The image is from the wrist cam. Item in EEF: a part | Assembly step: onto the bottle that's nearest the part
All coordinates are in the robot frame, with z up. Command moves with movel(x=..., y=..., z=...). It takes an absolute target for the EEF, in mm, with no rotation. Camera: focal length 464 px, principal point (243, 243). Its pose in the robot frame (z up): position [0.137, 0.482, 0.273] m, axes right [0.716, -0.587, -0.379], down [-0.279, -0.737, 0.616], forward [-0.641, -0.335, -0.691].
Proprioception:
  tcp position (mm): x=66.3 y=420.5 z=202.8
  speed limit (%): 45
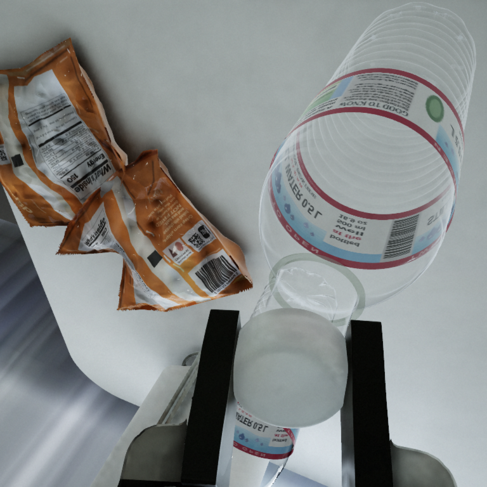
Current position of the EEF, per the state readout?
x=66.3 y=420.5 z=202.8
